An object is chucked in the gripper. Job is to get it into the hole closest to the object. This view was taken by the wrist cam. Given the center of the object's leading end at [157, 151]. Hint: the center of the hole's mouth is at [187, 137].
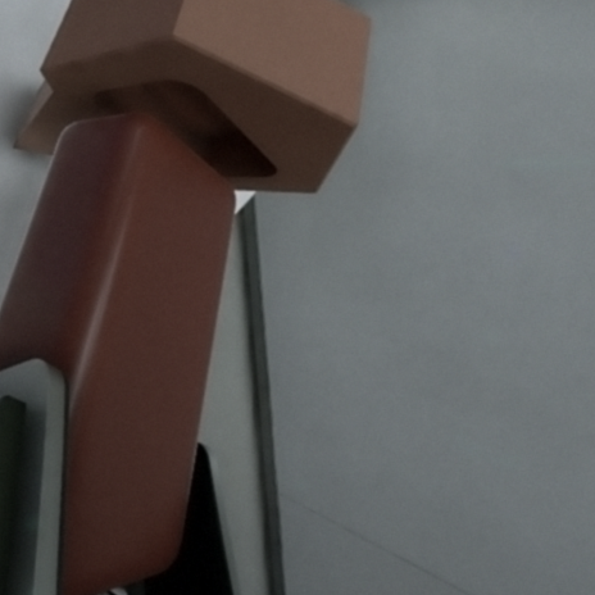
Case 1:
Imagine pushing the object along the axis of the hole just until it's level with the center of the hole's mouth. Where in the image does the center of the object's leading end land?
[165, 125]
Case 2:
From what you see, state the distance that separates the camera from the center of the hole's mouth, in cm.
14.1 cm
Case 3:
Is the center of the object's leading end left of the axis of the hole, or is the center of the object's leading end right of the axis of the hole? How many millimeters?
left, 7.8 mm
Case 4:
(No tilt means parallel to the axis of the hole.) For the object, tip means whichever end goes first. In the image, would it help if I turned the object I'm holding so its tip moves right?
Yes
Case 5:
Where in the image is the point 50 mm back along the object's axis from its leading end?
[113, 322]
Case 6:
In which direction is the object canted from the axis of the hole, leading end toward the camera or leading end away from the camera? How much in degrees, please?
away, 1 deg
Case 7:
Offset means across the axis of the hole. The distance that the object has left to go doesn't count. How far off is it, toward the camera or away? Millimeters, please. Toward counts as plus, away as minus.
+3.7 mm
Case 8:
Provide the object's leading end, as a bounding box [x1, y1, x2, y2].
[72, 105, 234, 182]
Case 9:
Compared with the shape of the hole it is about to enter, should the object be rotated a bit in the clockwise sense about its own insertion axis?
No
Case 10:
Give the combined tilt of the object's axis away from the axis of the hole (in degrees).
3 deg
